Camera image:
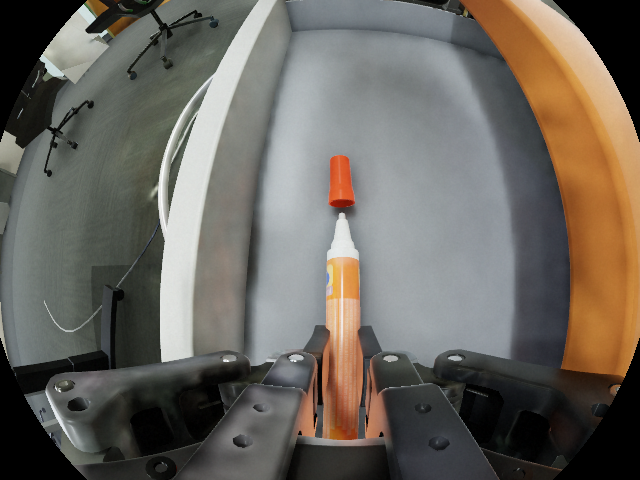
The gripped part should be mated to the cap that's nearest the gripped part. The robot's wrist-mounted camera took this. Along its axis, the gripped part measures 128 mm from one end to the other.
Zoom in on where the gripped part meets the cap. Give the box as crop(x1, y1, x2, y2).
crop(290, 180, 390, 280)
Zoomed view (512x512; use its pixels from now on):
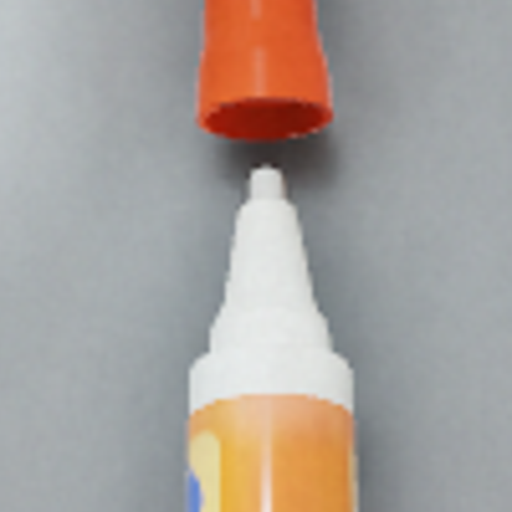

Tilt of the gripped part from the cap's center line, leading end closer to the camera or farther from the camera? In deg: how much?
Farther, 16°

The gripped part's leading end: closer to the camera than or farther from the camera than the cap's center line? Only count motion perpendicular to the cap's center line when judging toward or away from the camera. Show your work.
Leading end at [266, 172], cap at [265, 120]
Gap along the axis ≈ 4.4 mm
Pushed straight in, it lands at [264, 133]
Its miss has a component of 13.0 px farther from the camera
Scale that way ≈ 2.94 px/mm
Offset = 13.0 / 2.94 = 4.4 mm
So: Farther
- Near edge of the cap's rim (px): [264, 99]
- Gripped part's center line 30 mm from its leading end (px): [271, 436]
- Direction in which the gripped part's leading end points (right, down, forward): [0.03, -0.90, 0.44]
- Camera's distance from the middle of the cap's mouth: 12.5 cm
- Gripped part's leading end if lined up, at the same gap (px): [267, 160]
